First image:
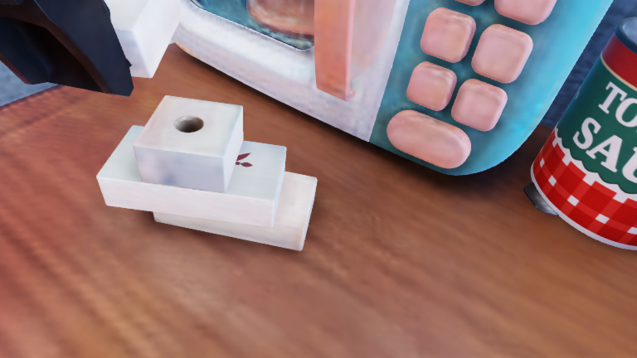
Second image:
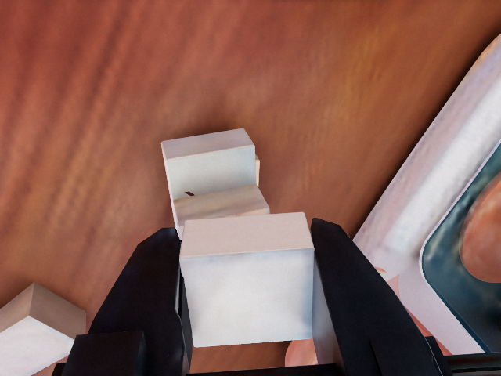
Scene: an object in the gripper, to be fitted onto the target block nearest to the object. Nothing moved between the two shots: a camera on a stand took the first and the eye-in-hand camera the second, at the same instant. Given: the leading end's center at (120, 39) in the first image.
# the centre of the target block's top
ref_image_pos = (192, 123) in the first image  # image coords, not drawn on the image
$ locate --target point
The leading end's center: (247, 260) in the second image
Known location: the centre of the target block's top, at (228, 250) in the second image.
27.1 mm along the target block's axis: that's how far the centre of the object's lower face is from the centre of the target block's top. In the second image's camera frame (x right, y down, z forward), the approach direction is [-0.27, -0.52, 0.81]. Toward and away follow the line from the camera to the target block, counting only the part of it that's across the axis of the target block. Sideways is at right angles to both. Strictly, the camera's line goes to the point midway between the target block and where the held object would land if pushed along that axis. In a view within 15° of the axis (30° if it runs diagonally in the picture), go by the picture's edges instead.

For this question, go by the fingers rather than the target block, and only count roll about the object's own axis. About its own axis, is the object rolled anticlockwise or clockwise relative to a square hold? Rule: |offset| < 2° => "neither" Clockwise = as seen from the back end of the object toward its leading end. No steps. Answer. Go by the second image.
neither

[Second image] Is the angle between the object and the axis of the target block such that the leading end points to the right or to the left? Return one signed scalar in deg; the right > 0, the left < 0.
12

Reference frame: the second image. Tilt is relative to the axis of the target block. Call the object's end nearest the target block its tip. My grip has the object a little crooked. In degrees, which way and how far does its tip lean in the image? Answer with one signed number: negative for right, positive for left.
-12°

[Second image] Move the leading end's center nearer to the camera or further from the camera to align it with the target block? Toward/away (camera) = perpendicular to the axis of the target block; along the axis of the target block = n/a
further

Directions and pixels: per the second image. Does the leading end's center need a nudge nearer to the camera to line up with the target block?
no

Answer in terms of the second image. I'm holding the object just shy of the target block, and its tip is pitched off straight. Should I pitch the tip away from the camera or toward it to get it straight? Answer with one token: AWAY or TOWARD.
TOWARD

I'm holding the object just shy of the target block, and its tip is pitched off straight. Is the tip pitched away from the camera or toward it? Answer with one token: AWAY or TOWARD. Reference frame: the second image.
AWAY

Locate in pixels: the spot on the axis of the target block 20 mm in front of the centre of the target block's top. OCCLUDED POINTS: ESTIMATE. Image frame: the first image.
(185, 70)

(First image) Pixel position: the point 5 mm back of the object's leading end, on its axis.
(113, 24)

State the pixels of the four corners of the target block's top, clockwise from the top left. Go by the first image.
(164, 94), (243, 105), (224, 157), (131, 145)

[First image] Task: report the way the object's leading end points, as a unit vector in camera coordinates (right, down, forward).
[-0.04, 0.56, 0.82]

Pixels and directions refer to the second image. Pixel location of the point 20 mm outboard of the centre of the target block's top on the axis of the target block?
(243, 291)

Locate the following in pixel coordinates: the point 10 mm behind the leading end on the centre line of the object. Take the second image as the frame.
(249, 286)

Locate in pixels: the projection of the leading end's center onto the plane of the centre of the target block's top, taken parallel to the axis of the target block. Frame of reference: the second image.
(225, 205)

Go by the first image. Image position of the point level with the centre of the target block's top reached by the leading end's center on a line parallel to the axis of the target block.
(137, 115)

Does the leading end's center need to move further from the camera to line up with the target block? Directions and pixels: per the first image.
no

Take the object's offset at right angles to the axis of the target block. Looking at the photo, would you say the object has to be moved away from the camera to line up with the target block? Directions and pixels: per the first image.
No

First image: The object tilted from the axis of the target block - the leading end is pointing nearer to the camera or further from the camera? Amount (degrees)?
10° further

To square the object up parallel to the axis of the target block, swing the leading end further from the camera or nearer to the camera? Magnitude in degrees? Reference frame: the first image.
10° nearer
